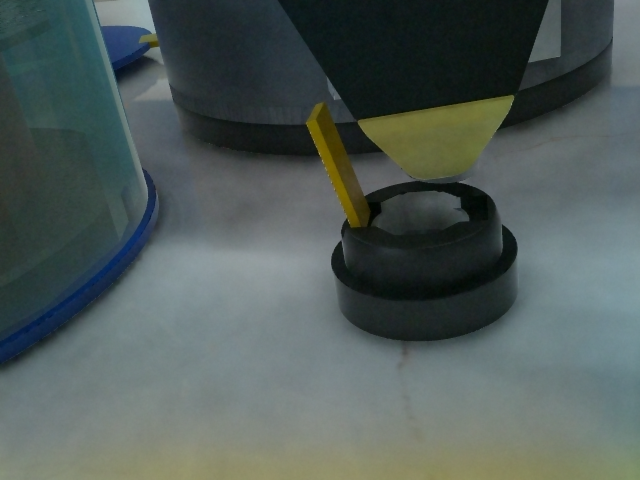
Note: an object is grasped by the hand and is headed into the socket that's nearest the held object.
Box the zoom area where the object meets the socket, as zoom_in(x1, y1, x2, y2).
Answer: zoom_in(320, 100, 550, 330)
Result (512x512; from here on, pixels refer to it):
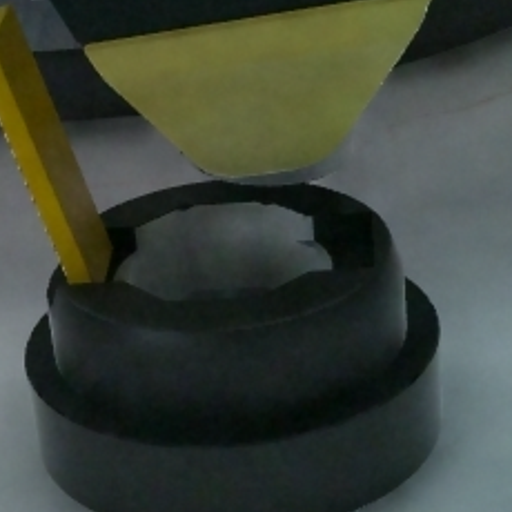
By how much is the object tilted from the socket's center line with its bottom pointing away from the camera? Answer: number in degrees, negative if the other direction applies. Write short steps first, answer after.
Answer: If it were straight, the object would be seen about 67° from end-on
It's seen about 66° from end-on
Its back end leans 67 - 66 = 1° toward the camera, so its bottom points away from the camera
=> 1
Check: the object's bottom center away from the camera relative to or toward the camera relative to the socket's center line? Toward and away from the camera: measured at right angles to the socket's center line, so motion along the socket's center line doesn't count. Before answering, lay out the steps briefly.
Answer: Bottom at (266, 151), socket at (234, 246)
Gap along the axis ≈ 5.4 mm
Pushed straight in, it lands at (269, 188)
Its miss has a component of 53.8 px away from the camera
Scale that way ≈ 3.4 px/mm
Offset = 53.8 / 3.4 = 15.8 mm
=> away
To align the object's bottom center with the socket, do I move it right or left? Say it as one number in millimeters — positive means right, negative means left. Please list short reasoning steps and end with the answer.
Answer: Bottom at (266, 151), socket at (234, 246)
Gap along the axis ≈ 5.4 mm
Pushed straight in, it lands at (269, 188)
Its miss has a component of 39.8 px right
Scale that way ≈ 7.99 px/mm
Offset = 39.8 / 7.99 = 5.0 mm
=> -5.0
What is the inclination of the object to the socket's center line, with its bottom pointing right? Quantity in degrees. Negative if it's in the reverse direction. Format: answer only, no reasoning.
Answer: -5
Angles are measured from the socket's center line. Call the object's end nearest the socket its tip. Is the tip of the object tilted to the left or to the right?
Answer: The tip is tilted to the left.
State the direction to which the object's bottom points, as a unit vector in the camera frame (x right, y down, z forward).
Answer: [0.06, 0.87, 0.48]
